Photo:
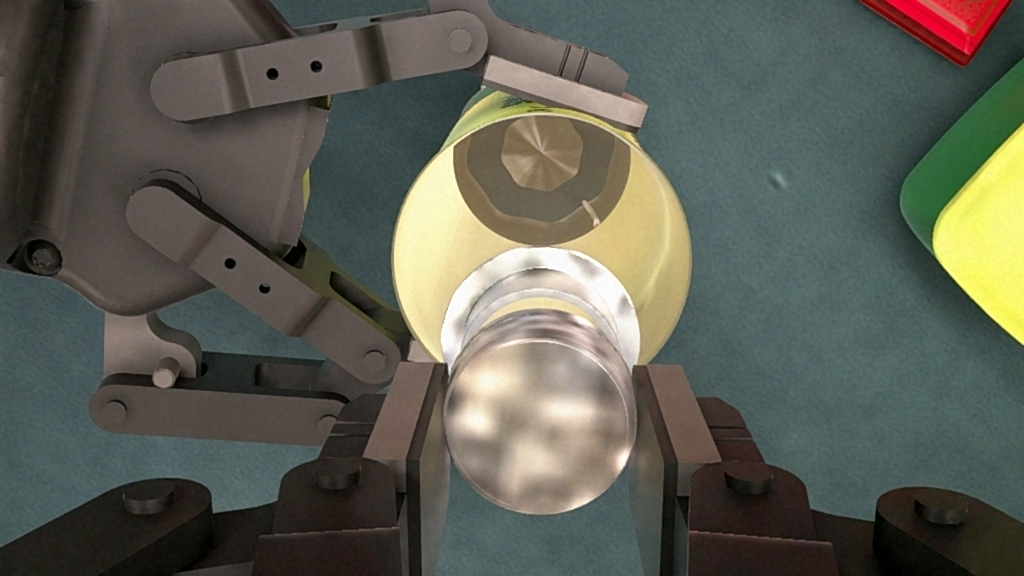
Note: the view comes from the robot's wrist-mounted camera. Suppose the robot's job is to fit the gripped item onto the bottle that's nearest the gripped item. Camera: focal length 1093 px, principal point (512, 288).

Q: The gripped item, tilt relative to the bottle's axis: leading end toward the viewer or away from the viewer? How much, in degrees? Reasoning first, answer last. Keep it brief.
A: Leading end at (540, 398)
10 mm back along its center line: (539, 420)
If it were straight, that would be at (540, 425)
The difference has a component of 5.0 px toward the viewer
At about 6.58 px/mm, that's 5.0 / 6.58 = 0.8 mm
Its tail end leans asin(0.8 / 10) = 5° that way, so its leading end points away from the viewer
=> Away, 5°

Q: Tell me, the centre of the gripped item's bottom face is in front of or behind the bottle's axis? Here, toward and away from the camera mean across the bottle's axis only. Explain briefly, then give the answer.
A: Leading end at (540, 398), bottle at (540, 366)
Gap along the axis ≈ 3.5 mm
Pushed straight on, it lands at (539, 390)
Its miss has a component of 23.6 px away from the viewer
Scale that way ≈ 6.16 px/mm
Offset = 23.6 / 6.16 = 3.8 mm
=> Behind

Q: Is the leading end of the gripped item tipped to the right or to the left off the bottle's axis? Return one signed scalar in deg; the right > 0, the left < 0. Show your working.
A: Leading end at (540, 398)
10 mm back along its center line: (539, 420)
If it were straight, that would be at (540, 425)
The difference has a component of 0.7 px to the left
At about 7.12 px/mm, that's 0.7 / 7.12 = 0.1 mm
Its tail end leans asin(0.1 / 10) = 1° that way, so its leading end points to the right
=> +1

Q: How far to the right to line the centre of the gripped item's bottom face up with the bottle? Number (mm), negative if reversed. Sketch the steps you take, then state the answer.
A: Leading end at (540, 398), bottle at (540, 366)
Gap along the axis ≈ 3.5 mm
Pushed straight on, it lands at (539, 390)
Its miss has a component of 1.1 px to the left
Scale that way ≈ 6.58 px/mm
Offset = 1.1 / 6.58 = 0.2 mm
=> +0.2
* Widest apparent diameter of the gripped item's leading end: 188 px
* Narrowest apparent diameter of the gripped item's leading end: 178 px
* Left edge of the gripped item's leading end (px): (446, 400)
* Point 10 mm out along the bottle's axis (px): (541, 390)
